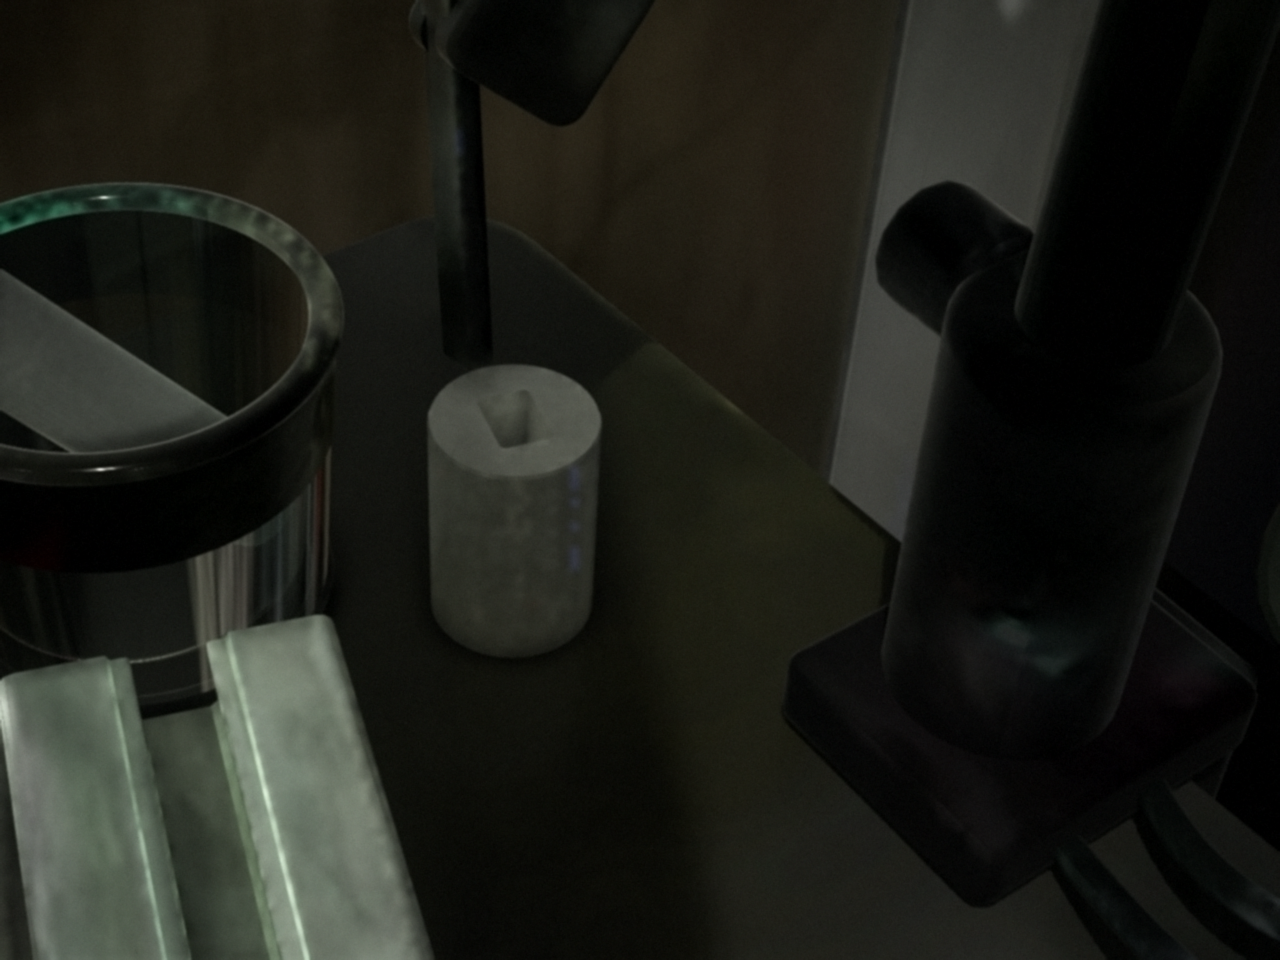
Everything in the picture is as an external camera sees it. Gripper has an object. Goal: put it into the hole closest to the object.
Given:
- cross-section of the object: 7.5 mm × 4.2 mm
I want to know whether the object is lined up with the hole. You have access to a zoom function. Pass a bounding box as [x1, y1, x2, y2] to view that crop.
[300, 100, 670, 470]
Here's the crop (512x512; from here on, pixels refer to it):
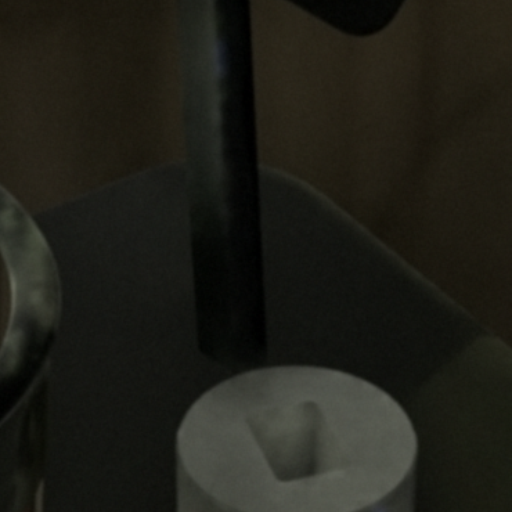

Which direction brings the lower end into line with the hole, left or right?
Right

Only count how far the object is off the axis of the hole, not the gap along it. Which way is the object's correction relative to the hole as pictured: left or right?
Right

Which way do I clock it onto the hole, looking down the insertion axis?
Clockwise

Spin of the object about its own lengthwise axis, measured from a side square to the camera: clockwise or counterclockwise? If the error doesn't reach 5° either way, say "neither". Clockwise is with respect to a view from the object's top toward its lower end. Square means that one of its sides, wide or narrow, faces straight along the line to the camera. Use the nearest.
Counterclockwise

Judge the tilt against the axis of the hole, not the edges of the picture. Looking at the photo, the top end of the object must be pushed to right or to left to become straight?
right

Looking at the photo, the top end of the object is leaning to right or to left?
left

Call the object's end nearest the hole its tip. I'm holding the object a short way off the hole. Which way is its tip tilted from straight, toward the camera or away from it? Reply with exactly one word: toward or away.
toward

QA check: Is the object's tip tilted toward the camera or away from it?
The tip is tilted 14° toward the camera.

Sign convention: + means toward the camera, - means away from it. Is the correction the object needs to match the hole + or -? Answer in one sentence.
The correction is +.
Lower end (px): (233, 360)
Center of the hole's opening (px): (297, 440)
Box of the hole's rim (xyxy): [242, 399, 352, 483]
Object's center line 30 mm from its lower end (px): (216, 80)
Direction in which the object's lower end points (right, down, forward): [0.01, 0.87, 0.48]
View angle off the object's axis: 64°
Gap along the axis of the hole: 7 mm
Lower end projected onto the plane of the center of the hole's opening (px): (233, 414)
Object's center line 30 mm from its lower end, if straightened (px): (232, 114)
